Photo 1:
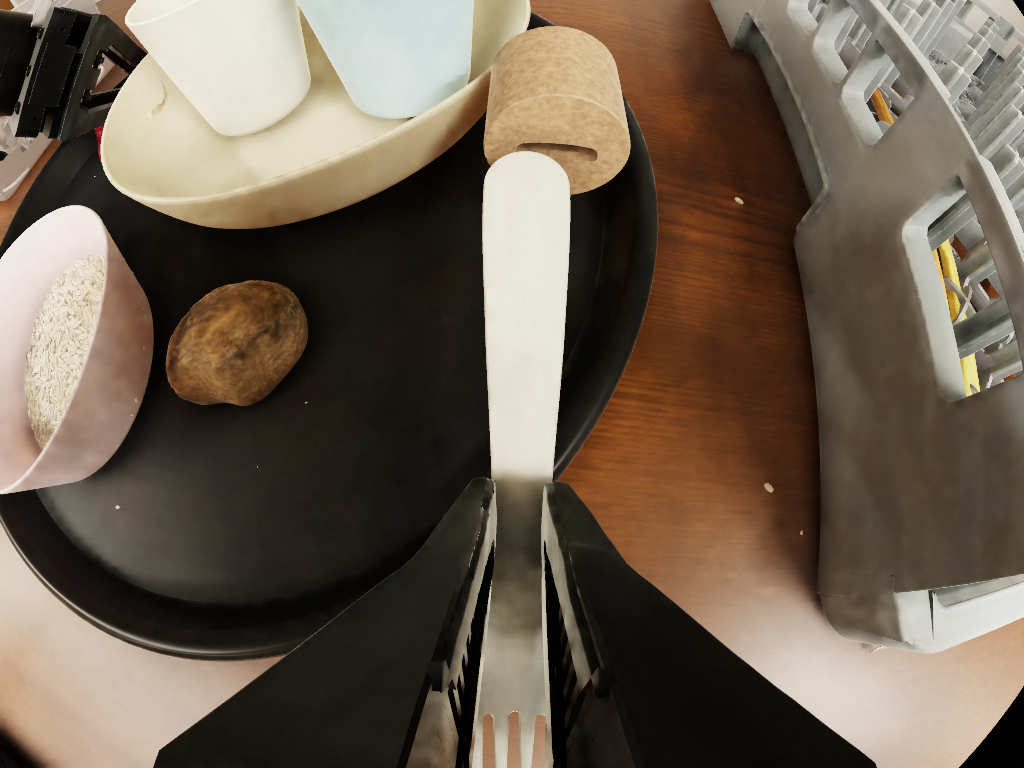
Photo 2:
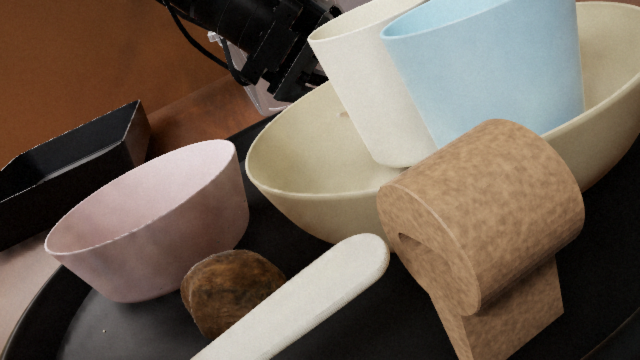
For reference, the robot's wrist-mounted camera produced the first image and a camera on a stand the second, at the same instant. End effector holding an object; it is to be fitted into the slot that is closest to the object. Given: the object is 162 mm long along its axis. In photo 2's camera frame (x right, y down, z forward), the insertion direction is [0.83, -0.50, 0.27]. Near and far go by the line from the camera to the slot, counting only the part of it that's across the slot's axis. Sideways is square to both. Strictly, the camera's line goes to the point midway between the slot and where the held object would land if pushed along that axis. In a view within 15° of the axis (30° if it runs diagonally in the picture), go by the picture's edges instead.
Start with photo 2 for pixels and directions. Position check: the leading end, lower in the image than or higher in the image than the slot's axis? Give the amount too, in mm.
higher, 9.0 mm
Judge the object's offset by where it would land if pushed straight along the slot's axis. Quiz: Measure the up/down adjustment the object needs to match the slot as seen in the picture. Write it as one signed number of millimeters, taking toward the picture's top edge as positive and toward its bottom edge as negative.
-9.0 mm
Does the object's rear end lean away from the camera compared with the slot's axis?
yes
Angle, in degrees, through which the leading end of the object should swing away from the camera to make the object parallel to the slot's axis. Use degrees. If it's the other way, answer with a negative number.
3
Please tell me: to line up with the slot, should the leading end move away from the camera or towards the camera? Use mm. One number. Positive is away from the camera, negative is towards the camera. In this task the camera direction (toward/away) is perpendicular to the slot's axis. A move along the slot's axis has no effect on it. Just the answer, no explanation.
-4.2
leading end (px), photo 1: (527, 153)
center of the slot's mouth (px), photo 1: (557, 151)
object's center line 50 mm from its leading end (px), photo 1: (524, 327)
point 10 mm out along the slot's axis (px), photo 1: (557, 175)
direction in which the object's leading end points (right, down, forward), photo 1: [0.03, -0.98, 0.19]
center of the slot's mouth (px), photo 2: (422, 250)
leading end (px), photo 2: (381, 238)
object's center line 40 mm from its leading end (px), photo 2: (267, 331)
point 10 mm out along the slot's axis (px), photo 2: (393, 270)
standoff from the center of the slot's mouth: 6.5 mm
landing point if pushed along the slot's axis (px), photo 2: (399, 226)
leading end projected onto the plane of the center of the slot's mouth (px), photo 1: (527, 137)
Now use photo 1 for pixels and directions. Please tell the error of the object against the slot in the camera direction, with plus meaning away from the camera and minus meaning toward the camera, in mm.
-5.6 mm
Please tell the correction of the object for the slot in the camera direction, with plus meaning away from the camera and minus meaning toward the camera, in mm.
+5.6 mm
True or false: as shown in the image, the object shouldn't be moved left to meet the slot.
True
